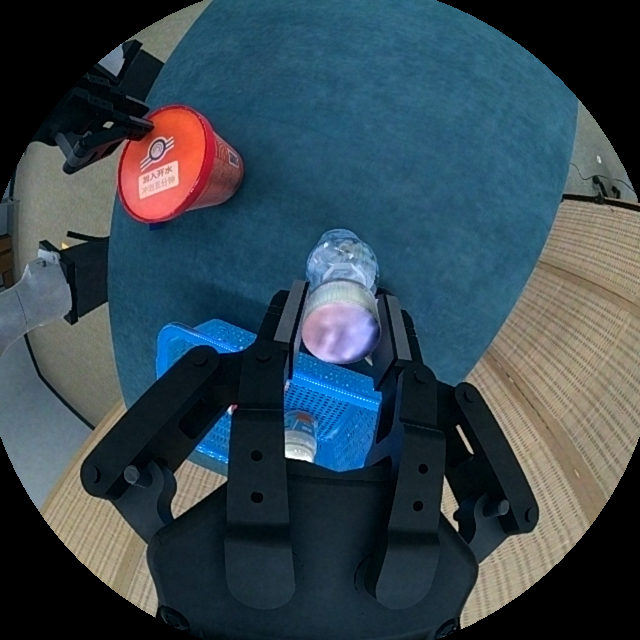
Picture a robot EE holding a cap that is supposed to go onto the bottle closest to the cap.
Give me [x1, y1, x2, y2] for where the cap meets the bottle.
[300, 240, 410, 350]
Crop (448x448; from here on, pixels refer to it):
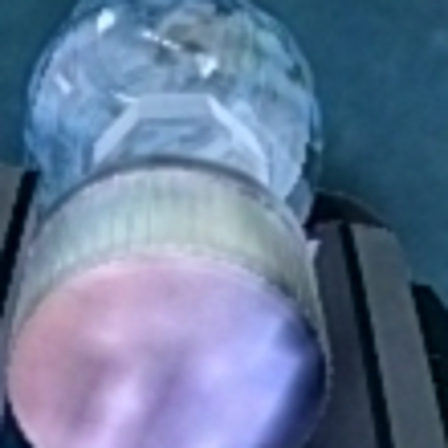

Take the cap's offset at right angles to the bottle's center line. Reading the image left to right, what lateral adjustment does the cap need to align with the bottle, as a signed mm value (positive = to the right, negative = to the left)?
+2.4 mm

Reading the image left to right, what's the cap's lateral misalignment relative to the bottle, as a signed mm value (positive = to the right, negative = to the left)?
-2.4 mm

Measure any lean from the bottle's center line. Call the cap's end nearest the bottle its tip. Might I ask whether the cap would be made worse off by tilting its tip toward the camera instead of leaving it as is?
Yes
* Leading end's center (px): (168, 282)
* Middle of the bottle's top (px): (180, 203)
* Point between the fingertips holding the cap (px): (171, 295)
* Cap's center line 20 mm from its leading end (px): (168, 394)
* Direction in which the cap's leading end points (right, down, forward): [0.07, -0.57, 0.82]
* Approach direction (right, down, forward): [0.06, -0.42, 0.90]
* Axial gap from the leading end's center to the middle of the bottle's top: 30.8 mm
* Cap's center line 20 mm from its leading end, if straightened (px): (172, 365)
